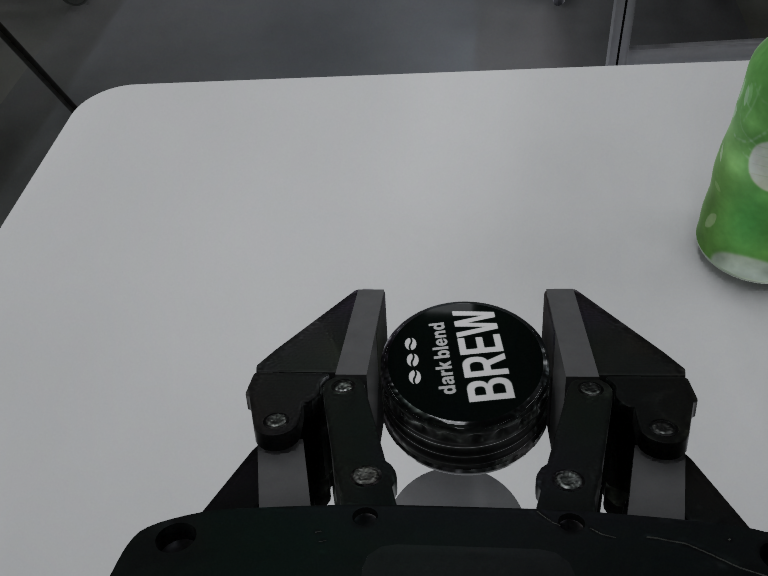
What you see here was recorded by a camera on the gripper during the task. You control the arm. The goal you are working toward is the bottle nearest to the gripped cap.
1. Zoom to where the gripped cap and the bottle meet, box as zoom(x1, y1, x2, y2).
zoom(320, 236, 660, 576)
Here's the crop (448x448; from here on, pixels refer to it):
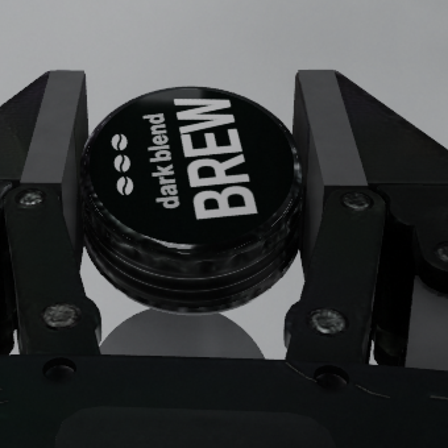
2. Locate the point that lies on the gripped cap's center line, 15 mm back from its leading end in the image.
(190, 171)
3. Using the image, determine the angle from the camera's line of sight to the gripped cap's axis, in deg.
37°
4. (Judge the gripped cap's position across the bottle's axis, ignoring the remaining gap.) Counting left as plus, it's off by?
-4 mm
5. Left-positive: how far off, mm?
-4 mm
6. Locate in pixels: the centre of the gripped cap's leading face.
(190, 226)
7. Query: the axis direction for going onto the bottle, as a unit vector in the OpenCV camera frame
[0.10, 0.67, 0.73]
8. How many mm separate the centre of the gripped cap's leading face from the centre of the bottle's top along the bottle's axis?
23 mm
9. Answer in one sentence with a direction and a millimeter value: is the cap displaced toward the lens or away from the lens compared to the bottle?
It is displaced 19 mm away from the lens.
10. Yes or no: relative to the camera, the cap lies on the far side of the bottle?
Yes
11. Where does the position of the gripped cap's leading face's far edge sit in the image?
(185, 146)
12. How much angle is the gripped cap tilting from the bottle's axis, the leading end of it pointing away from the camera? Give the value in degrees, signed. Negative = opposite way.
-4
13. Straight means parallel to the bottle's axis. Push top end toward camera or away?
toward
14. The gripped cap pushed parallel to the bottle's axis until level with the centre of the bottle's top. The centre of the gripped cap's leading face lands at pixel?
(192, 291)
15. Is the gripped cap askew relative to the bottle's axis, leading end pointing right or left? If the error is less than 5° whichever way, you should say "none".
none
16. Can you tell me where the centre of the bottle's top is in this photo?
(178, 387)
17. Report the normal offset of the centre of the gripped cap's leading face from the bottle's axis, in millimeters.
20 mm
